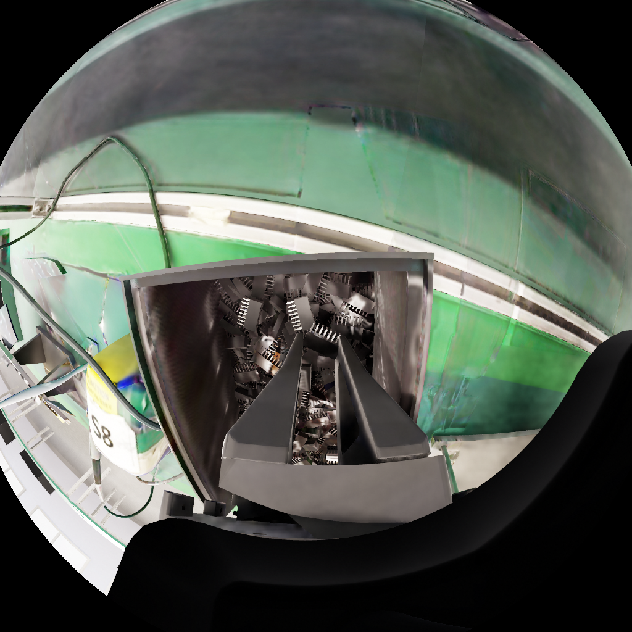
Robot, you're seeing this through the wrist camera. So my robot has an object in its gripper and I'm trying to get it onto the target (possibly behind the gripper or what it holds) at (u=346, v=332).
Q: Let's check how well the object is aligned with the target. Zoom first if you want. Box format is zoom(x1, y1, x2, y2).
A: zoom(280, 270, 400, 390)
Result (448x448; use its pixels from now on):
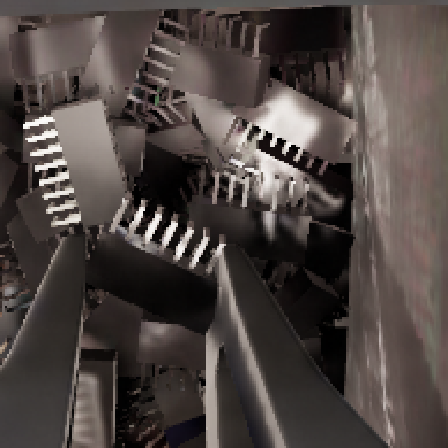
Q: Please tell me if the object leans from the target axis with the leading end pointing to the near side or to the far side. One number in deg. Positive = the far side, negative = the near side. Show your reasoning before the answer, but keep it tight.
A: If it were straight, the object would be seen about 20° from end-on
It's seen about 21° from end-on
Its back end leans 21 - 20 = 1° to the far side, so its leading end points to the near side
So: -1
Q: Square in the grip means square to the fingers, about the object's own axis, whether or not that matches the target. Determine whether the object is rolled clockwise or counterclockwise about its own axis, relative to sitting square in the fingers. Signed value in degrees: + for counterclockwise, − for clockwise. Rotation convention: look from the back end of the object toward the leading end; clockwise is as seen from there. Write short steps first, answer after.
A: Across its leading end, its midline runs from (101, 228) to (225, 284)
Square in the fingers, that would run from (96, 249) to (232, 264)
So it's rolled about 20° clockwise
So: -20
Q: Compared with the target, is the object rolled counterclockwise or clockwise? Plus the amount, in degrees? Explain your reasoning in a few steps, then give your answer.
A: Across its leading end, its midline runs from (101, 228) to (225, 284)
Matched to the target, that would run from (96, 248) to (232, 264)
So it's rolled about 19° clockwise
So: Clockwise, 19°
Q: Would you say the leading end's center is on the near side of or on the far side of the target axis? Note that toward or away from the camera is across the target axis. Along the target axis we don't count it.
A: Near side
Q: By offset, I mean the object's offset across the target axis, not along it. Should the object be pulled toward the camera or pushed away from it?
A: pushed
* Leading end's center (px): (164, 256)
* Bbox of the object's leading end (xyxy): [83, 191, 238, 319]
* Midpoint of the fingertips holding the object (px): (149, 265)
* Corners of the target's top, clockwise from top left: (190, 202), (311, 216), (304, 264), (184, 250)
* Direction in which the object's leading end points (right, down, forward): [0.09, -0.27, 0.96]
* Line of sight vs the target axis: 18°
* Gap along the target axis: 19.3 mm
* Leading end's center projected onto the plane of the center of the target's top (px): (171, 218)
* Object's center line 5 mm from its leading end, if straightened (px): (161, 268)
